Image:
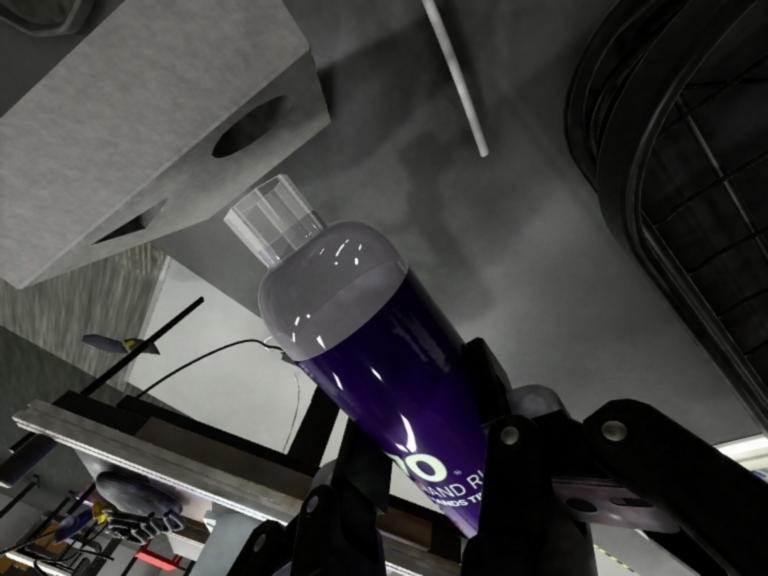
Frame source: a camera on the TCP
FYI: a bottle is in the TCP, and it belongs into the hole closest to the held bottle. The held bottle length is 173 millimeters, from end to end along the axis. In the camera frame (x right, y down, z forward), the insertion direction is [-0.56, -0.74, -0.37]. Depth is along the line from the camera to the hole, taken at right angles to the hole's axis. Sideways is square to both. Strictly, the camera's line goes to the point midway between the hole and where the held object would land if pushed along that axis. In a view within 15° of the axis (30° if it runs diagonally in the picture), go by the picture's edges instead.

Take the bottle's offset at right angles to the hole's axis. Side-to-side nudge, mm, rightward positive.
11.3 mm
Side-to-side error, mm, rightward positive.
-11.3 mm
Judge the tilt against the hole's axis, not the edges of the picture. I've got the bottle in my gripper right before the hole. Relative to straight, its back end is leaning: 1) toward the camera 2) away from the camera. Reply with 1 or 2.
1
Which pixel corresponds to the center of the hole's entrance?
[253, 127]
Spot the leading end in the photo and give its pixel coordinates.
[256, 196]
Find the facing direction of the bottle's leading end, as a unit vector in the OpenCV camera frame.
[-0.58, -0.75, -0.30]
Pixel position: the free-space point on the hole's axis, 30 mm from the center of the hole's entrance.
[325, 220]
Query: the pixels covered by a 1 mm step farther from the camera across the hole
1.0
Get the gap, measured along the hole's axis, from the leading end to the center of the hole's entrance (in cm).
1.35
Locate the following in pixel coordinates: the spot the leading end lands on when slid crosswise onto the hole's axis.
[287, 172]
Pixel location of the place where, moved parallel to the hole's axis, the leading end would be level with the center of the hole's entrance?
[219, 153]
